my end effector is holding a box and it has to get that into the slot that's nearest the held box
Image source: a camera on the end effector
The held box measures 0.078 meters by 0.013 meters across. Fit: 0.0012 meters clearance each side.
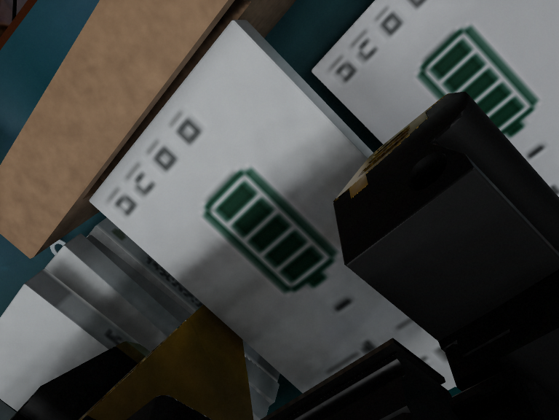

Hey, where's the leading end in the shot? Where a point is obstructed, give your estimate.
(160, 116)
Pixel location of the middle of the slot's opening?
(160, 108)
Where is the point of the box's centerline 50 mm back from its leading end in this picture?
(273, 225)
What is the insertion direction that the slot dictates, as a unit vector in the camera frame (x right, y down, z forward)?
[-0.71, -0.68, -0.14]
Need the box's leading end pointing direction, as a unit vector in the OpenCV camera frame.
[-0.71, -0.69, -0.14]
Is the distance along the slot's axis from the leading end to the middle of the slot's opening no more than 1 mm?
Yes
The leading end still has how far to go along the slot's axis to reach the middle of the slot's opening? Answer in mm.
0.8 mm
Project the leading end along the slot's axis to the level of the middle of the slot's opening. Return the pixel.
(158, 114)
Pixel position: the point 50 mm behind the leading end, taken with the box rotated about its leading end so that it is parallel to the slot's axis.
(274, 224)
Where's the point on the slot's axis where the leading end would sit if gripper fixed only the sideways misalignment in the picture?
(162, 110)
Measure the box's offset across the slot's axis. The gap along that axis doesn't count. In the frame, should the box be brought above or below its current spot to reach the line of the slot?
Above
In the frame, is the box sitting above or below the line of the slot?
Below
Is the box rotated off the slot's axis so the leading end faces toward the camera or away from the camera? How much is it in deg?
0 degrees
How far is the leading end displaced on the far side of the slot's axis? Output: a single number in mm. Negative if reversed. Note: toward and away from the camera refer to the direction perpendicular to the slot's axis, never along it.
4.4
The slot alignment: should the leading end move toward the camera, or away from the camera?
Toward
